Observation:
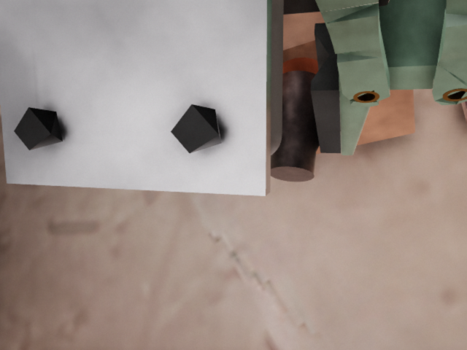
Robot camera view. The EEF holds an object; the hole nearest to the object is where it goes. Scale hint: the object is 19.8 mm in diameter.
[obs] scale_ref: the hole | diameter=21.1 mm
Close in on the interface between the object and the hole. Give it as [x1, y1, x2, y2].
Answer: [240, 0, 450, 210]
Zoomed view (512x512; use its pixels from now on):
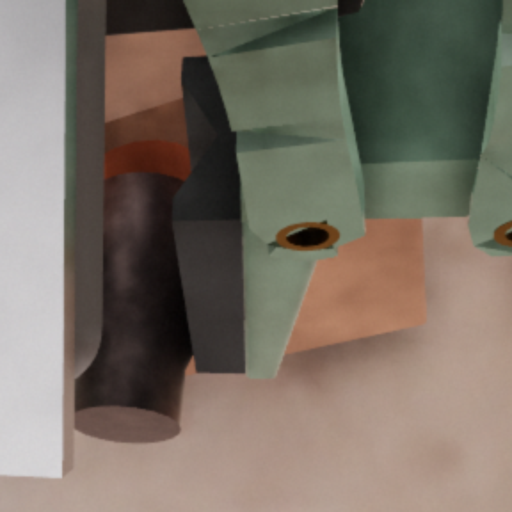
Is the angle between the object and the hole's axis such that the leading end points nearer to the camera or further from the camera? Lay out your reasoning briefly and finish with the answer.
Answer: If it were straight, the object would be seen about 50° from end-on
It's seen about 58° from end-on
Its back end leans 58 - 50 = 8° further from the camera, so its leading end points nearer to the camera
So: Nearer
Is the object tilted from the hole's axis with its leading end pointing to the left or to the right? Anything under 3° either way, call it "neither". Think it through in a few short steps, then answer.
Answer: Leading end at [144, 206]
30 mm back along its center line: [128, 376]
If it were straight, that would be at [163, 363]
The difference has a component of 35.9 px to the left
At about 6.7 px/mm, that's 35.9 / 6.7 = 5.4 mm
Its back end leans asin(5.4 / 30) = 10° that way, so its leading end points to the right
So: Right
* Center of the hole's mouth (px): [142, 187]
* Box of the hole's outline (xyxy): [78, 140, 208, 229]
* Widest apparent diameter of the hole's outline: 132 px
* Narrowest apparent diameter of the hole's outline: 87 px
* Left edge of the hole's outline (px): [78, 197]
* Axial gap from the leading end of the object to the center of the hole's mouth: 3.7 mm
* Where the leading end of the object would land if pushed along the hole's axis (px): [142, 189]
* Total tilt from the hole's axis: 13°
